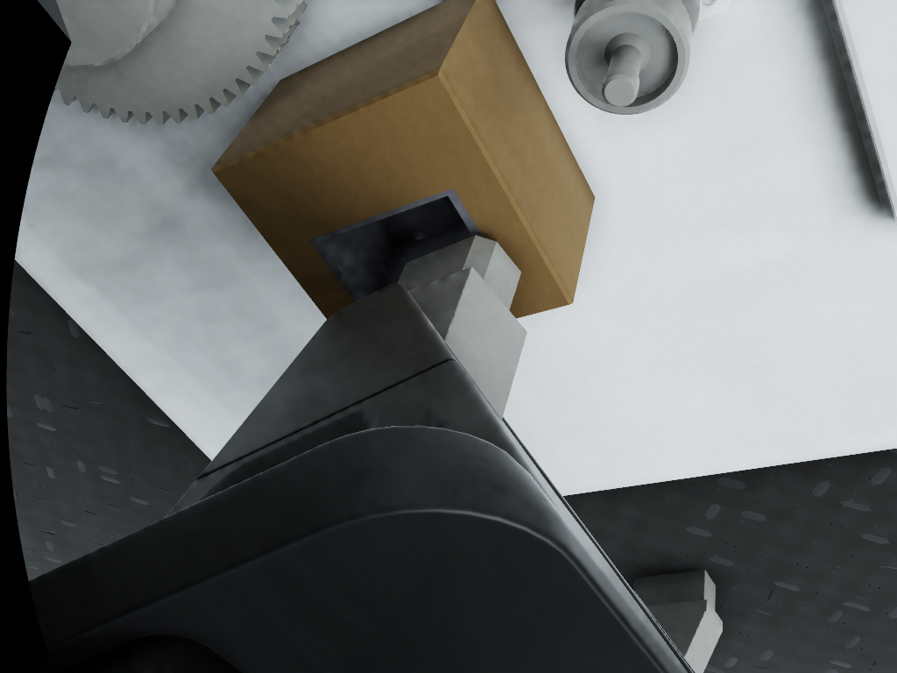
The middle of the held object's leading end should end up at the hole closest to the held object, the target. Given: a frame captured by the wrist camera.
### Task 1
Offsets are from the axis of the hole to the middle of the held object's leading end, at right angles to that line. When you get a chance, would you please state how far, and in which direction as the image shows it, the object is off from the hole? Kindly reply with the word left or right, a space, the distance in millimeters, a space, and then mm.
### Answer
right 7.4 mm
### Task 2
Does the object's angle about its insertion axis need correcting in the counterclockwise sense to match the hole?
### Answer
No.
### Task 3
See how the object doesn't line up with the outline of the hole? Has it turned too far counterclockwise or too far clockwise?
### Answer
counterclockwise
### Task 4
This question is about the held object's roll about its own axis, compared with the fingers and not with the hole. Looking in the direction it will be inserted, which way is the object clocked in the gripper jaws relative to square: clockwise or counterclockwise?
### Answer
Counterclockwise
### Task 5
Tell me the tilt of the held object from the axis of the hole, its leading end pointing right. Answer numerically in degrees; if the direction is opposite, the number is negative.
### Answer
0
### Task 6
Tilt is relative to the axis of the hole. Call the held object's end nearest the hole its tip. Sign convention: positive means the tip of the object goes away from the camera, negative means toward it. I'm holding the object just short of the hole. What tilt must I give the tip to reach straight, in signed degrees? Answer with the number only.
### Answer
5
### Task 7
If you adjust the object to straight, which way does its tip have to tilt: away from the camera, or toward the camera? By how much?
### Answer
Away from the camera, 5 degrees
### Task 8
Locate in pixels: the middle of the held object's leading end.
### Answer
(457, 269)
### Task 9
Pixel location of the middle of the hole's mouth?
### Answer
(405, 256)
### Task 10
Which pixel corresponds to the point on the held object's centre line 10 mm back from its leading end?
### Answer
(437, 321)
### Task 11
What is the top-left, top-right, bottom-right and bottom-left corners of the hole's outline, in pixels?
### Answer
(318, 241), (447, 195), (494, 271), (368, 309)
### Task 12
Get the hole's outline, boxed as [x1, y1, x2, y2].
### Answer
[318, 195, 494, 309]
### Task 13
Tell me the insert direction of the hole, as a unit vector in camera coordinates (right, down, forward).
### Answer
[0.23, -0.67, 0.70]
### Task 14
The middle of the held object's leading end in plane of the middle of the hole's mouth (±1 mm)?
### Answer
yes
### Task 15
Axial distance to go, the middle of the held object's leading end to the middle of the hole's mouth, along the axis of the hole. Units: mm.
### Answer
0.9 mm
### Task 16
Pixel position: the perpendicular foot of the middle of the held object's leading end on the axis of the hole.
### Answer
(403, 260)
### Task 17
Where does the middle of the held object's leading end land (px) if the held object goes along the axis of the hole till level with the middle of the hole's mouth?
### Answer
(458, 265)
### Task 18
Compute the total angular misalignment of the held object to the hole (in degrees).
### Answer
5
